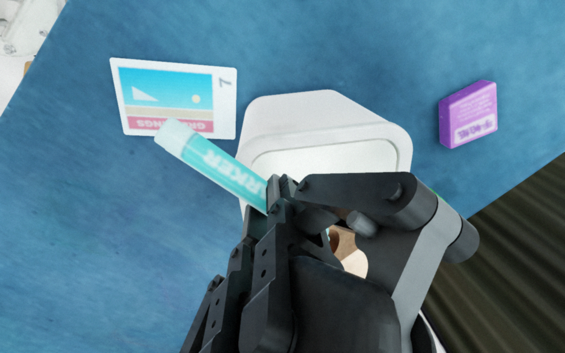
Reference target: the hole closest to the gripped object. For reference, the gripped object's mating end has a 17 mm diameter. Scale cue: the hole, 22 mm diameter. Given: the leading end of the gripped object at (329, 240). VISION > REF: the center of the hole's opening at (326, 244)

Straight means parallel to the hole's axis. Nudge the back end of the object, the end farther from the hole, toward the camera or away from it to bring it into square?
Toward the camera
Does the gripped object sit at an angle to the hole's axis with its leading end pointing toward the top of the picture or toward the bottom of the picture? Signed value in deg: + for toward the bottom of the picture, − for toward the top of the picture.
1.0
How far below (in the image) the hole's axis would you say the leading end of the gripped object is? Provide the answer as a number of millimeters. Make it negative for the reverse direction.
-3.1
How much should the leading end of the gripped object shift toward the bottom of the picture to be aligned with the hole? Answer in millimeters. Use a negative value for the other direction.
3.1
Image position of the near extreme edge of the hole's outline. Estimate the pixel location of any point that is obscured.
(335, 250)
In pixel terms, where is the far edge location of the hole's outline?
(318, 239)
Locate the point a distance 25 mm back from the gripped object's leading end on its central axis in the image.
(298, 220)
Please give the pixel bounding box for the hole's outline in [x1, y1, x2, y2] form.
[314, 229, 339, 261]
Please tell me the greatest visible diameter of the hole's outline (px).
35
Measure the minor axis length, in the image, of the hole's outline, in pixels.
21
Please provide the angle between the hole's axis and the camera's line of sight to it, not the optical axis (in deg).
53.6
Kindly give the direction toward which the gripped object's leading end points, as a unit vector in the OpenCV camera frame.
[0.78, 0.56, 0.28]
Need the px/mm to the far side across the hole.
1.0
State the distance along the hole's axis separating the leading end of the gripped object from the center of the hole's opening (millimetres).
1.3
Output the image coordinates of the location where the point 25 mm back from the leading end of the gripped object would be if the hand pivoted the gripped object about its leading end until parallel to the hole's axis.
(299, 221)
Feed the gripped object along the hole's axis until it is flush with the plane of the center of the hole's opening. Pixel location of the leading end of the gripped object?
(330, 241)
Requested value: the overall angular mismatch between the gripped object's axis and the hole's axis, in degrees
5.2
